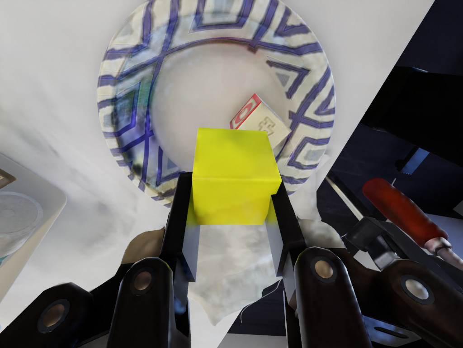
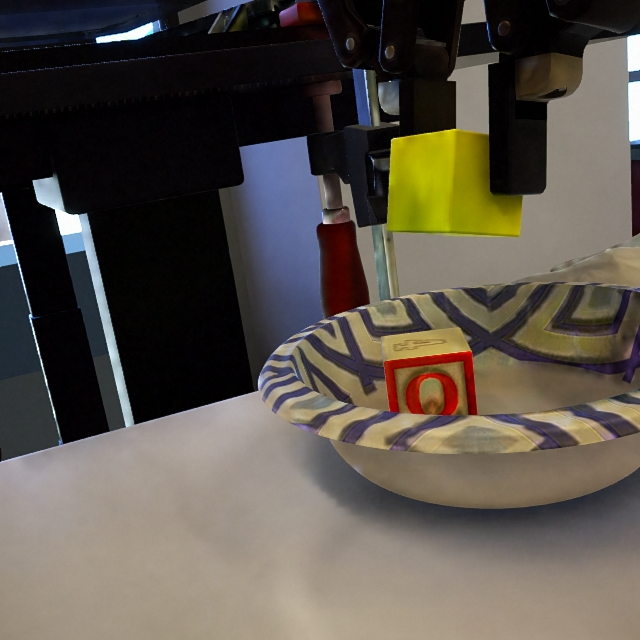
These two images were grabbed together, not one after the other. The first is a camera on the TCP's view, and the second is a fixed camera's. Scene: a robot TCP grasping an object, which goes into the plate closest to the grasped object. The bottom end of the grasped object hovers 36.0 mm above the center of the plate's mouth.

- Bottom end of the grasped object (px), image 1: (229, 154)
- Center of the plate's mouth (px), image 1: (220, 139)
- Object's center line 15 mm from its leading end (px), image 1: (231, 177)
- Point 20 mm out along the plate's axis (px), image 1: (219, 152)
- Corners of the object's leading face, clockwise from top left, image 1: (197, 126), (266, 130), (254, 176), (199, 174)
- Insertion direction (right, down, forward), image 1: [-0.03, -0.54, 0.84]
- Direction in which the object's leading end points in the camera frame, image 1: [-0.06, -0.72, 0.69]
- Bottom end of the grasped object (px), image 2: (452, 234)
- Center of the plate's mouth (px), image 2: (487, 340)
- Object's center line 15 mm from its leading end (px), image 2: (454, 186)
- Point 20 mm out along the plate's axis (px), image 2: (482, 280)
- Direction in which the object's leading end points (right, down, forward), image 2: [-0.04, 0.99, 0.10]
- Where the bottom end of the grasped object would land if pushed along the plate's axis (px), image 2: (461, 343)
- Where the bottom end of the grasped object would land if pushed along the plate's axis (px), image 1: (228, 129)
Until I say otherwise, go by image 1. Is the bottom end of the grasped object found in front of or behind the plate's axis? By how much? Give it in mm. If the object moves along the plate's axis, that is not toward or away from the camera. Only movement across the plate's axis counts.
6.6 mm in front
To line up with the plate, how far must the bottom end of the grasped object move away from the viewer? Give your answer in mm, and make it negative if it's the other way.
6.6
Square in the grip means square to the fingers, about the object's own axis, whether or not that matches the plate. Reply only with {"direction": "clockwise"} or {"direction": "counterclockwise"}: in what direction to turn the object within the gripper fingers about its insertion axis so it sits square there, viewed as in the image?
{"direction": "counterclockwise"}
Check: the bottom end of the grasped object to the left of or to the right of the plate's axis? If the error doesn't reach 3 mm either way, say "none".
Right
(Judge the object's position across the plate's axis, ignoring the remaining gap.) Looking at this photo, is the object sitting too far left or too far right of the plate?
It's sitting too far right.
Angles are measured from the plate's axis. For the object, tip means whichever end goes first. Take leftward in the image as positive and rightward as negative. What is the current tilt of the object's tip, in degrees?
2°
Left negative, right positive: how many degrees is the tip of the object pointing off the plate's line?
-2°
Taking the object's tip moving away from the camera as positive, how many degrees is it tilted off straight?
-14°
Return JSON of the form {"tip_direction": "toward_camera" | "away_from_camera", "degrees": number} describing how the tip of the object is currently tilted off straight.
{"tip_direction": "toward_camera", "degrees": 14}
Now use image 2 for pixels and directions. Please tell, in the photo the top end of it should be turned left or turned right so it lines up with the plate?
left
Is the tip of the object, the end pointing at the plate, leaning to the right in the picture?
No
